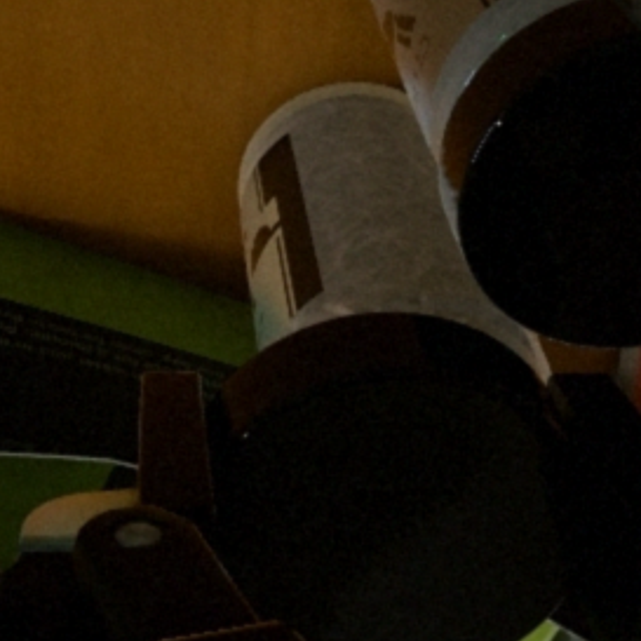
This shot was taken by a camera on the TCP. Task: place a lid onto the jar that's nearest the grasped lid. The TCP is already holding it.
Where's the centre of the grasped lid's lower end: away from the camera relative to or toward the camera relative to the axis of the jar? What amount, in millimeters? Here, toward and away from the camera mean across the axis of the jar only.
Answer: 21.4 mm toward
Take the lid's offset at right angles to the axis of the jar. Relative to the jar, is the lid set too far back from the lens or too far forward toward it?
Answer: Too far forward toward the lens, 21.4 mm.
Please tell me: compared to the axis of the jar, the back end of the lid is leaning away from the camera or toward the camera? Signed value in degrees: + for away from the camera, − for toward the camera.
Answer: -4
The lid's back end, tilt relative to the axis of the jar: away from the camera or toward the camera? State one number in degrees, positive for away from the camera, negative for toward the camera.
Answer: -4
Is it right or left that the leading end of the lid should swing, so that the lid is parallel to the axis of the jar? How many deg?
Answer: 0 degrees
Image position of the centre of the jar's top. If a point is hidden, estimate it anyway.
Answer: (413, 417)
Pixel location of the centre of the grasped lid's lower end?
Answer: (376, 471)
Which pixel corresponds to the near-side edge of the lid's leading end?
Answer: (334, 316)
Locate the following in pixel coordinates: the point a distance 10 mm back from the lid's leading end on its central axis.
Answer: (388, 525)
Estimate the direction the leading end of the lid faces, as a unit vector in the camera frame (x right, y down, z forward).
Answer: [0.01, -0.45, 0.89]
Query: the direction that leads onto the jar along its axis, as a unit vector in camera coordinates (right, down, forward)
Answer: [-0.01, -0.51, 0.86]
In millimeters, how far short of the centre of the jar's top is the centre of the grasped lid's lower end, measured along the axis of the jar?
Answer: 32.7 mm
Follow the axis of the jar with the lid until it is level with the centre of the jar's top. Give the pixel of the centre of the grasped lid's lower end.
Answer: (340, 314)
